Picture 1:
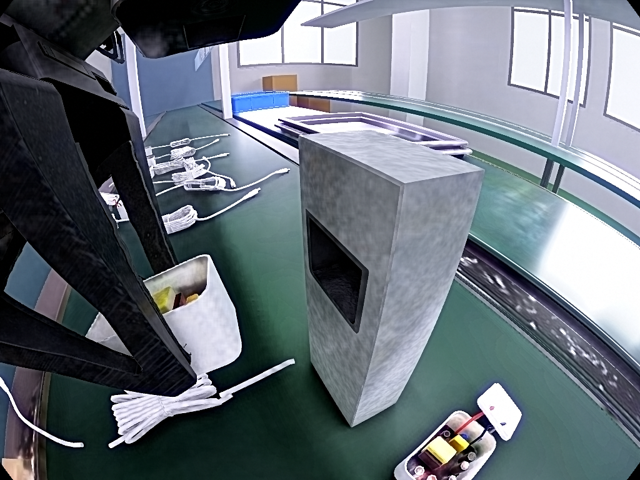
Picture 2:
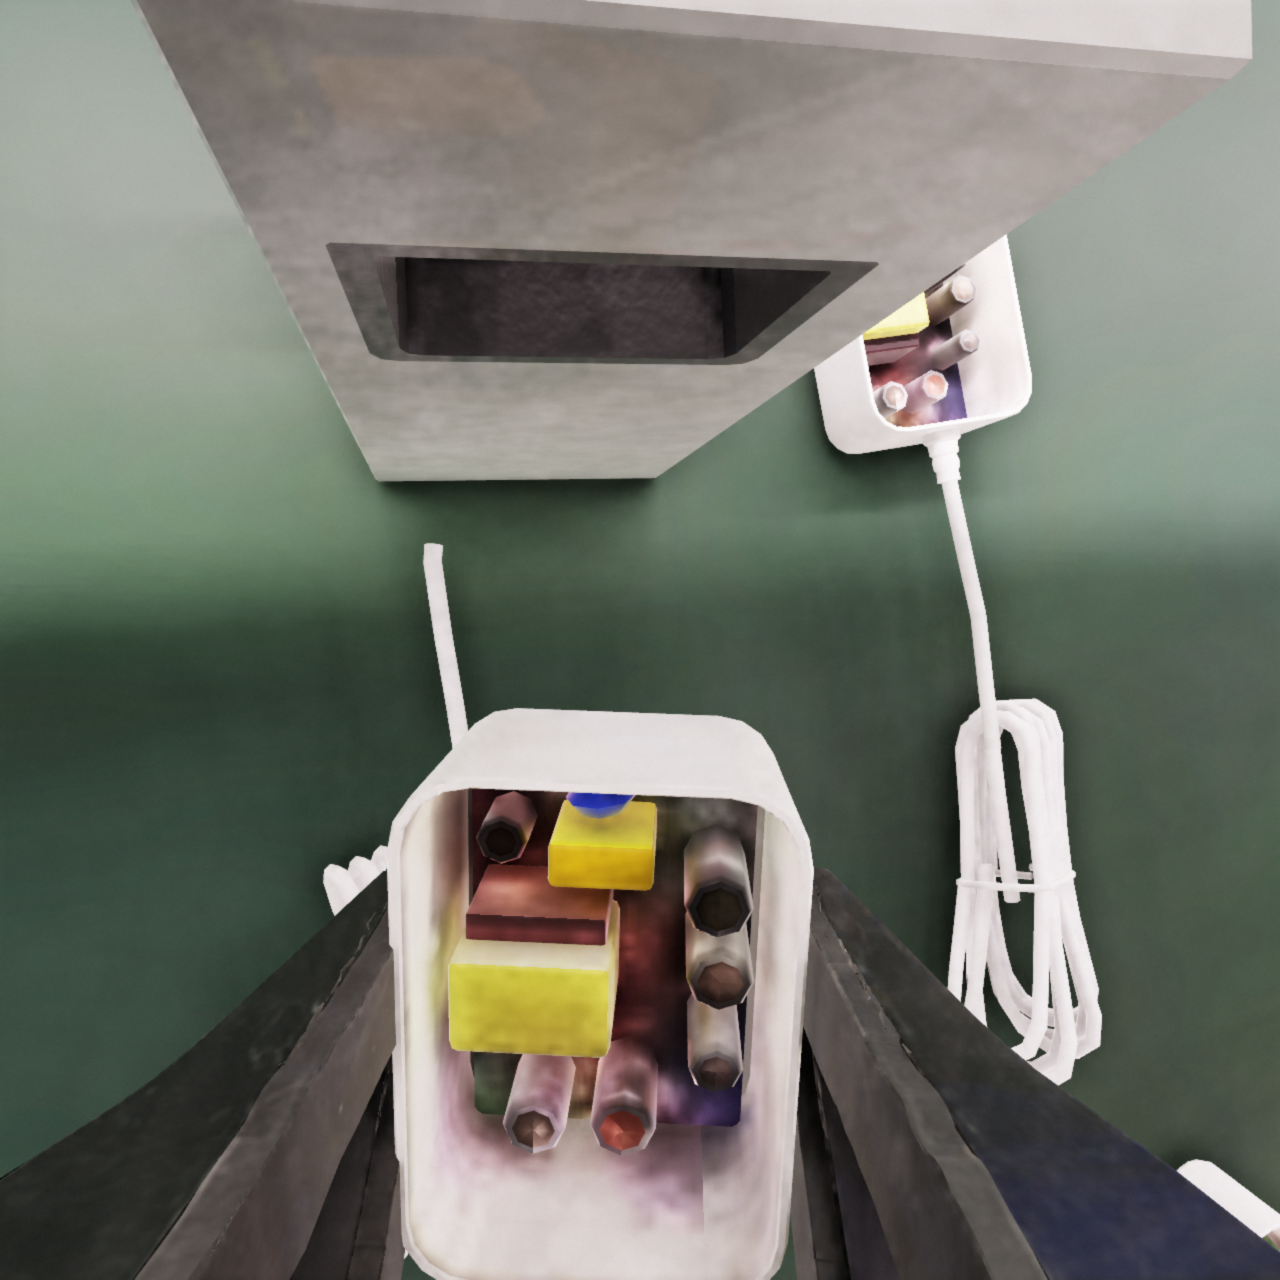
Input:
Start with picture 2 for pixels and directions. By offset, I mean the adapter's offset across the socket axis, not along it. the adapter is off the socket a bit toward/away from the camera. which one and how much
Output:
toward, 1.9 mm
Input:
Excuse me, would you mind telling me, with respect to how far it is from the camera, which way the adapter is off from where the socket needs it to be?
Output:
Too near the camera
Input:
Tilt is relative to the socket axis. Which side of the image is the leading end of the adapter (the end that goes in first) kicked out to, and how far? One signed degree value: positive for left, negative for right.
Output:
-4°
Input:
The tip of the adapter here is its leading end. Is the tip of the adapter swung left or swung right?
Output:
It's swung right.
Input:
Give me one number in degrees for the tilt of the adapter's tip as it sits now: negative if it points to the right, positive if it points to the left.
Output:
-4°
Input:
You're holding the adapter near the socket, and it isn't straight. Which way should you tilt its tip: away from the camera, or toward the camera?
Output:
away
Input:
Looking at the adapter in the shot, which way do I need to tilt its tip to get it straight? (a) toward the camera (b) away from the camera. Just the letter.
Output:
b
